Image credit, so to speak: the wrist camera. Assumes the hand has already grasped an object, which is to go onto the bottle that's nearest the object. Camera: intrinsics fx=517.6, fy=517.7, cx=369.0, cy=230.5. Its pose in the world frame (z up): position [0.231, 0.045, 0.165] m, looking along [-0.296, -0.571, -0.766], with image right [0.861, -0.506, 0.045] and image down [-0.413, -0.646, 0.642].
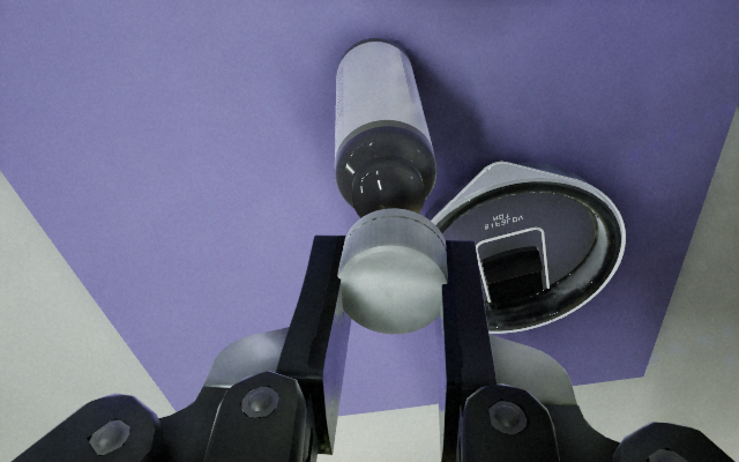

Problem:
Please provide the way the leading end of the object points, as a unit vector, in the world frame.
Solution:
[0.03, -0.20, -0.98]

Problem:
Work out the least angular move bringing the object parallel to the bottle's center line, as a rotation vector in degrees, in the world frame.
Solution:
[12, 2, 0]

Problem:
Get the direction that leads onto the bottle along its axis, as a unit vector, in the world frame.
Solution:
[0.00, 0.00, -1.00]

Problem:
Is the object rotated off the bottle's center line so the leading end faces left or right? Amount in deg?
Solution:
Right, 6°

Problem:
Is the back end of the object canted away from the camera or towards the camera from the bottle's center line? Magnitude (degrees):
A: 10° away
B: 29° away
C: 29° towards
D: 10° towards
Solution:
D

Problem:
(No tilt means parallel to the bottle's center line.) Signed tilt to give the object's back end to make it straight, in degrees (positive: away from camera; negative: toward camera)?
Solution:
+10°

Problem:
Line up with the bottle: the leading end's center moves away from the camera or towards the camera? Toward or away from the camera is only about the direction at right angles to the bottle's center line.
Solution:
Towards
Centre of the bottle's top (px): [389, 199]
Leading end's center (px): [394, 253]
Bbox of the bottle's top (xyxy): [352, 169, 425, 227]
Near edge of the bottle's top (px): [385, 169]
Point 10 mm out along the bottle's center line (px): [392, 228]
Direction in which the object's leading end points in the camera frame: [0.08, -0.51, 0.86]
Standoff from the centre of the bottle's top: 13 mm
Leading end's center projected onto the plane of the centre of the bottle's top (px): [390, 215]
